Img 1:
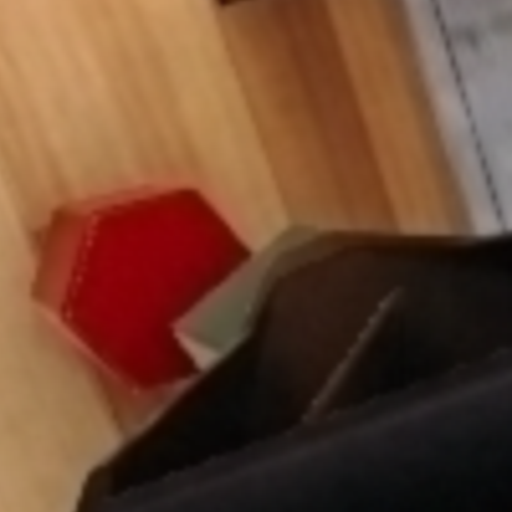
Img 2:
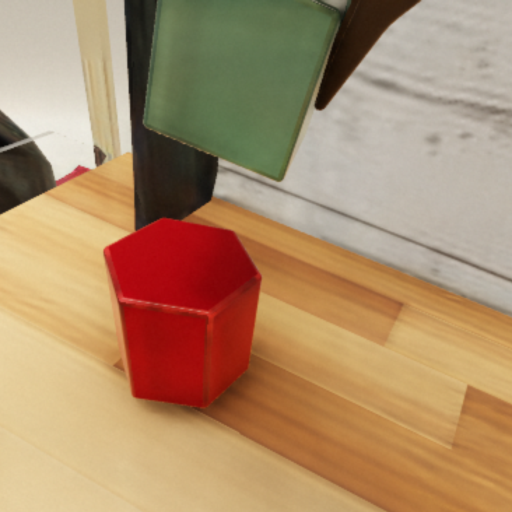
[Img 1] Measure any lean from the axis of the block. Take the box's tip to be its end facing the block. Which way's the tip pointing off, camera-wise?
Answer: Toward the camera.
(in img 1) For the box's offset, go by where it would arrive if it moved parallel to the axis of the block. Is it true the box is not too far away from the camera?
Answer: No
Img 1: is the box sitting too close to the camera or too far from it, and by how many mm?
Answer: too far from the camera, 10.7 mm
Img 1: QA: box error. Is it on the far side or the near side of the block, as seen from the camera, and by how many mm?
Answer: Far side, 10.7 mm
